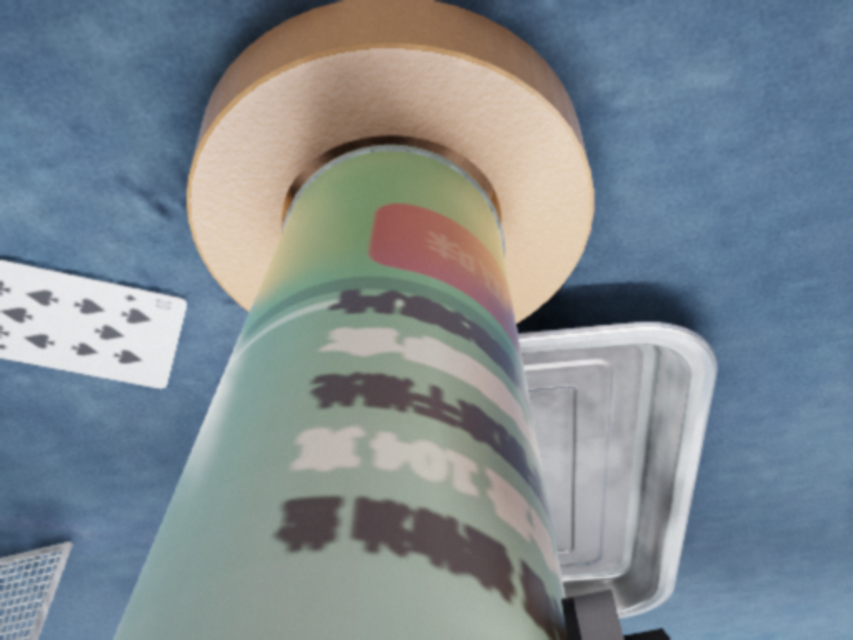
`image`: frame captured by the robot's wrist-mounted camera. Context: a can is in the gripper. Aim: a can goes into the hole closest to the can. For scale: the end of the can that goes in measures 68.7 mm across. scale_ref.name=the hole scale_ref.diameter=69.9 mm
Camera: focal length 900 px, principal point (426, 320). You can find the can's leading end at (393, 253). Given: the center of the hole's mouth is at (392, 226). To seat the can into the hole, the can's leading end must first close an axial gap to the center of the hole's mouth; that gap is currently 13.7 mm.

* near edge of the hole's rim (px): (391, 135)
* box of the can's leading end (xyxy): [281, 144, 503, 351]
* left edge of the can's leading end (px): (281, 251)
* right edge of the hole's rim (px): (501, 226)
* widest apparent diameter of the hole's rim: 219 px
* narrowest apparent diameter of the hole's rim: 166 px
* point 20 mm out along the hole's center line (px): (392, 269)
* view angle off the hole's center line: 41.0 degrees
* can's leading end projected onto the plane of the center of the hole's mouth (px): (392, 224)
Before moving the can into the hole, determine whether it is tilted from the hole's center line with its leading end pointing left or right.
right
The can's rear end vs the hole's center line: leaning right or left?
left
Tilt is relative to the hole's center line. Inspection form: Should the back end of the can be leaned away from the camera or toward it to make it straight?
The back end should be leaned 20.2° away from the camera.
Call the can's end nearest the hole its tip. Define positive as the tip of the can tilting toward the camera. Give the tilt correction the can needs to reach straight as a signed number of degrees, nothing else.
20.2
